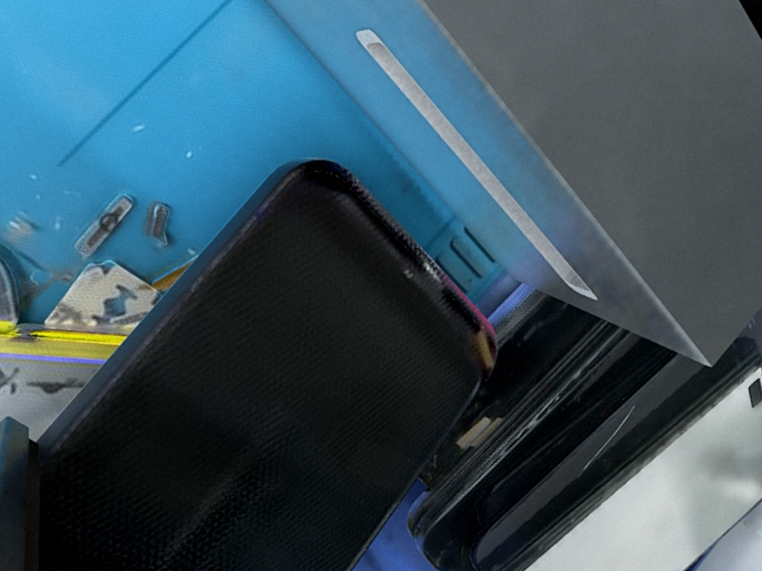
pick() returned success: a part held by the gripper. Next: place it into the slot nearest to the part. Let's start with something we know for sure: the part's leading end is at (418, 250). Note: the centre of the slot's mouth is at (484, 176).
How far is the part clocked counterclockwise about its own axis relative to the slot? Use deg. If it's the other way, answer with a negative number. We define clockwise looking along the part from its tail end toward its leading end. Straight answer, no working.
-8

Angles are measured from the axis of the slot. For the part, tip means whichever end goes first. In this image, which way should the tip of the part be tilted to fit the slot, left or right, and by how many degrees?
Right, 5 degrees

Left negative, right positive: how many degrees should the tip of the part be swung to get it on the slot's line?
5°

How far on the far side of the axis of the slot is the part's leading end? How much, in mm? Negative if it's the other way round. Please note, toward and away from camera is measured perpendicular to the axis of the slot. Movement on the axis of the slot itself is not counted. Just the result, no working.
9.3

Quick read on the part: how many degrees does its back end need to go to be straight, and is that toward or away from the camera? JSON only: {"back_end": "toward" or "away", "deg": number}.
{"back_end": "away", "deg": 8}
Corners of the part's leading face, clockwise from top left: (322, 153), (343, 157), (501, 333), (478, 325)
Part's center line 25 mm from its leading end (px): (350, 337)
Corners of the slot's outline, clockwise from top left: (362, 44), (381, 41), (591, 292), (566, 282)
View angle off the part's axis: 75°
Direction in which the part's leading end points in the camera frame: [0.59, -0.76, 0.28]
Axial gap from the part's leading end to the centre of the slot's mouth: 20.7 mm
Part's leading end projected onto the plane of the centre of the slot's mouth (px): (479, 185)
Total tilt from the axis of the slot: 9°
